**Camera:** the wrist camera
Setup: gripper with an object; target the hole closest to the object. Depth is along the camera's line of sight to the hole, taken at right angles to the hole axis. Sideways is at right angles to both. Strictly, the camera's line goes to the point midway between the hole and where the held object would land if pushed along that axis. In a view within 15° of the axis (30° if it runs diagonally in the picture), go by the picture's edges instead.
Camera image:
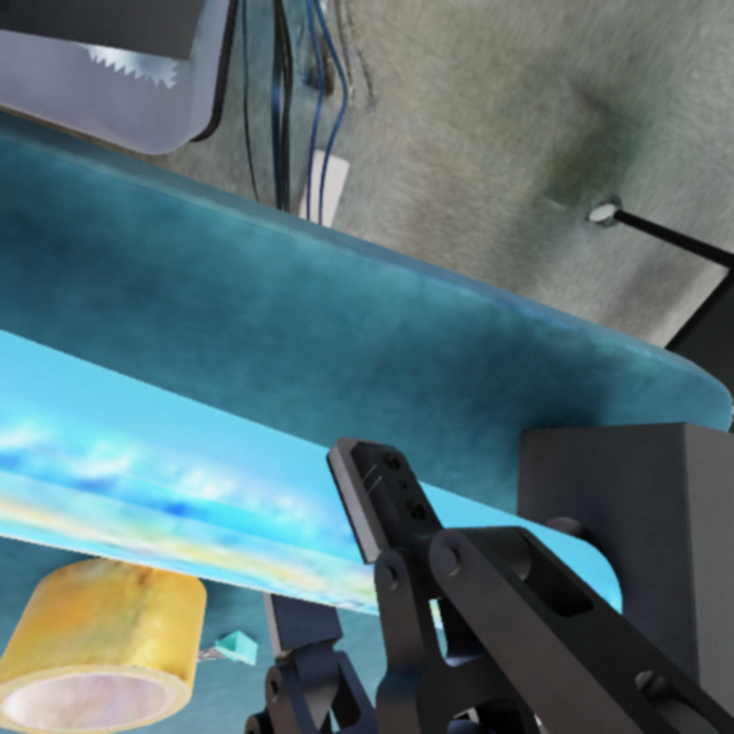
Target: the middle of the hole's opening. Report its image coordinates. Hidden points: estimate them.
[566, 572]

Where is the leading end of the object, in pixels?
[570, 593]

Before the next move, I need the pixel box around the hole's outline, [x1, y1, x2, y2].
[529, 517, 614, 634]

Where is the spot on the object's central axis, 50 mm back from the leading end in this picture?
[485, 568]

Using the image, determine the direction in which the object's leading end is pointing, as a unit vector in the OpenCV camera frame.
[0.85, 0.39, 0.36]

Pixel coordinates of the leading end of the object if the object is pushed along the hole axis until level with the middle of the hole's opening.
[577, 593]

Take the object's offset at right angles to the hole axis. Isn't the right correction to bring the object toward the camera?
No

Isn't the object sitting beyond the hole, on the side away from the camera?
No

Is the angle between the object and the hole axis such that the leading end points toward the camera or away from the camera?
Away

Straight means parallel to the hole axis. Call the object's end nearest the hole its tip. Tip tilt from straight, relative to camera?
8° away from the camera.

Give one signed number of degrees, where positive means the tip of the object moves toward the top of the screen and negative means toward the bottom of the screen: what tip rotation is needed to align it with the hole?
9

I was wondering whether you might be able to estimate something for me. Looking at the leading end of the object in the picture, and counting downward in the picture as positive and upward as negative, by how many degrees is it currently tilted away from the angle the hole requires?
+9°

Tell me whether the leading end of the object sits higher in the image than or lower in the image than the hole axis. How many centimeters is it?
Lower, 0.82 cm

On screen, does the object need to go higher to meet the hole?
Yes
